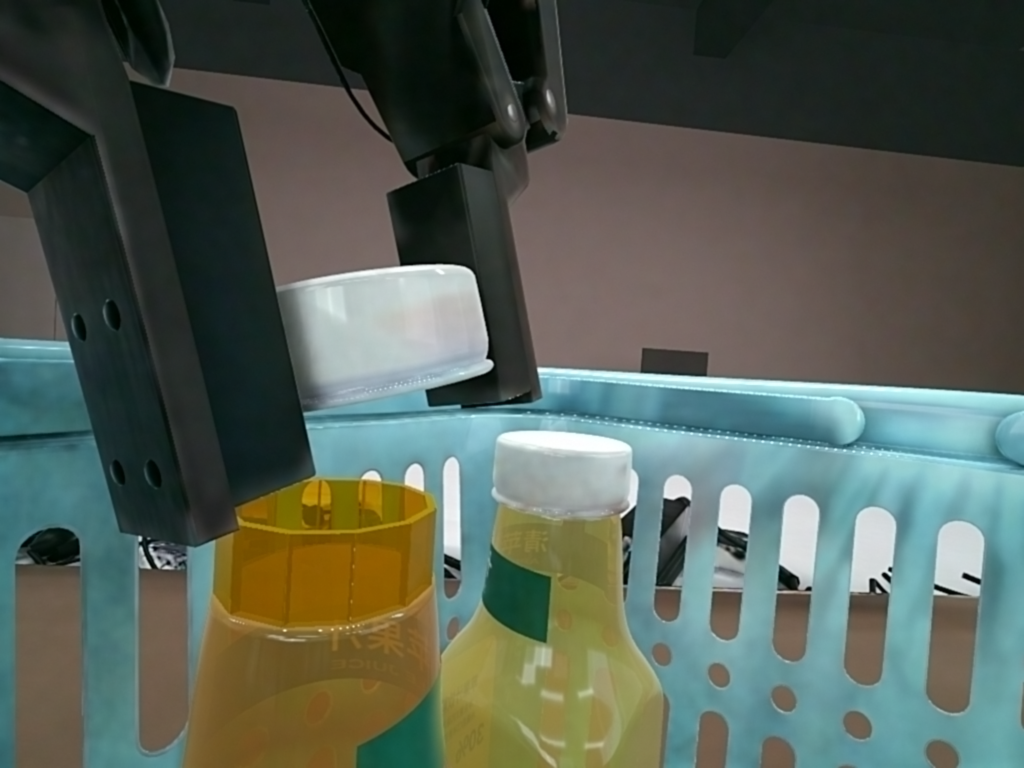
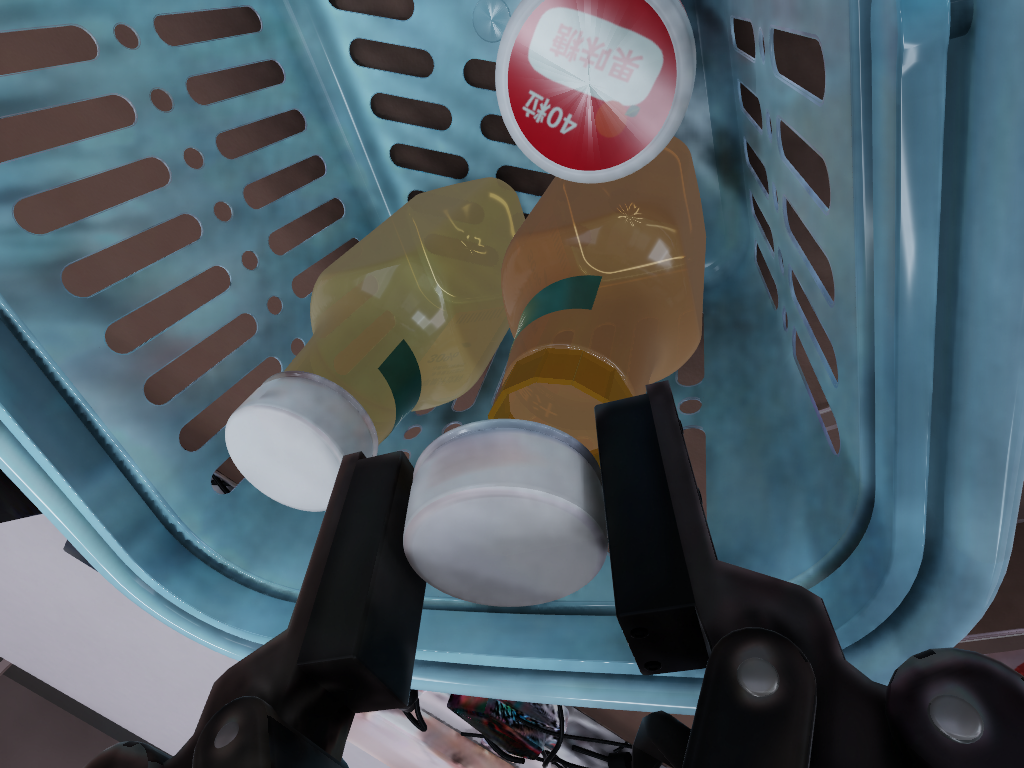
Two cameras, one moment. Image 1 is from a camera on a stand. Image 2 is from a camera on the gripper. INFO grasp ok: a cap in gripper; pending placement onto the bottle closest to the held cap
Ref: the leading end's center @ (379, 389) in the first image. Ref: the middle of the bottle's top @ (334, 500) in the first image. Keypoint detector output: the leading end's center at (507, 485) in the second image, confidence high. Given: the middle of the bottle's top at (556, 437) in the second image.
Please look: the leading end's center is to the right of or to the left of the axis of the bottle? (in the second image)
Left

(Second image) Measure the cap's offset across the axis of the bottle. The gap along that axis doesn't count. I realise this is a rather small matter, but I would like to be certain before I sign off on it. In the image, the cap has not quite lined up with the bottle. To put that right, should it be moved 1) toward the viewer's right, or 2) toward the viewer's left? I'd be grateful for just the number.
1

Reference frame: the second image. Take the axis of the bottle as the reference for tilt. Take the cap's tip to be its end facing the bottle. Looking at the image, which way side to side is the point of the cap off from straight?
Left

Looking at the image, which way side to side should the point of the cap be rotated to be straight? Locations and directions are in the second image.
Right

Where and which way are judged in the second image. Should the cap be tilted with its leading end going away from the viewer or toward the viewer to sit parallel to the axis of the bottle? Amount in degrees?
2° away

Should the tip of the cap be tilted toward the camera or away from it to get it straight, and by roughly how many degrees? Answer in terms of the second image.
Away from the camera, 2°
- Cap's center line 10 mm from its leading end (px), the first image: (367, 330)
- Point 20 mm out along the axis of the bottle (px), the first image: (341, 377)
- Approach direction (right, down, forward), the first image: [-0.07, 1.00, 0.03]
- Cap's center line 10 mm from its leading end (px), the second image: (506, 525)
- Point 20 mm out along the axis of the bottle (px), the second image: (535, 498)
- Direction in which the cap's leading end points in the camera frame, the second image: [0.03, -0.65, 0.76]
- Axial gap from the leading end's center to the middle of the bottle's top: 18 mm
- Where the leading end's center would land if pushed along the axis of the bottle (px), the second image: (529, 430)
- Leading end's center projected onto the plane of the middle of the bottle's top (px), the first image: (373, 497)

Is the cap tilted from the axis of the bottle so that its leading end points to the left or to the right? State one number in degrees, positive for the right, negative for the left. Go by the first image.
15
